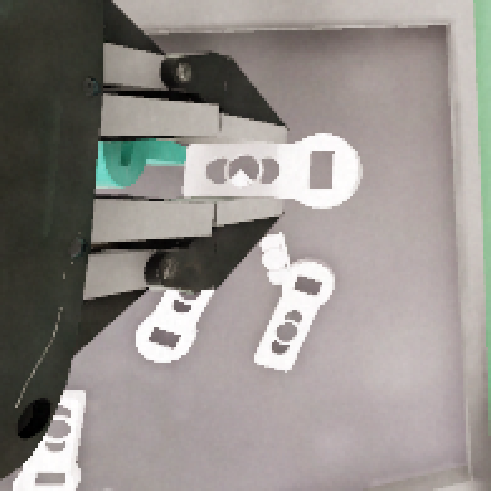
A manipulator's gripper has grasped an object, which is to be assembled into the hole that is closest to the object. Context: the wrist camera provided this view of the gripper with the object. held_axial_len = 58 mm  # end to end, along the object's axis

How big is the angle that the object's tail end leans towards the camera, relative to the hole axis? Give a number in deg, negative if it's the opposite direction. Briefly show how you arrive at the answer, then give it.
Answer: If it were straight, the object would be seen about 72° from end-on
It's seen about 59° from end-on
Its tail end leans 72 - 59 = 13° nearer to the camera, so its leading end points further from the camera
Answer: +13
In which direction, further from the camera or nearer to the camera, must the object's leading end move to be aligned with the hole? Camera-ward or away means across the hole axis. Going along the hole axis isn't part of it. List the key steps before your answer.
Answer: Leading end at (191, 171), hole at (128, 138)
Gap along the axis ≈ 20.7 mm
Pushed straight in, it lands at (122, 171)
Its miss has a component of 4.1 px nearer to the camera
Scale that way ≈ 1.49 px/mm
Offset = 4.1 / 1.49 = 2.8 mm
Answer: further
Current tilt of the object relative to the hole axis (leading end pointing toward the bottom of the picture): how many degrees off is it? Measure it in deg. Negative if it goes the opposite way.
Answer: +1
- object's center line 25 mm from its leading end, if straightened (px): (269, 171)
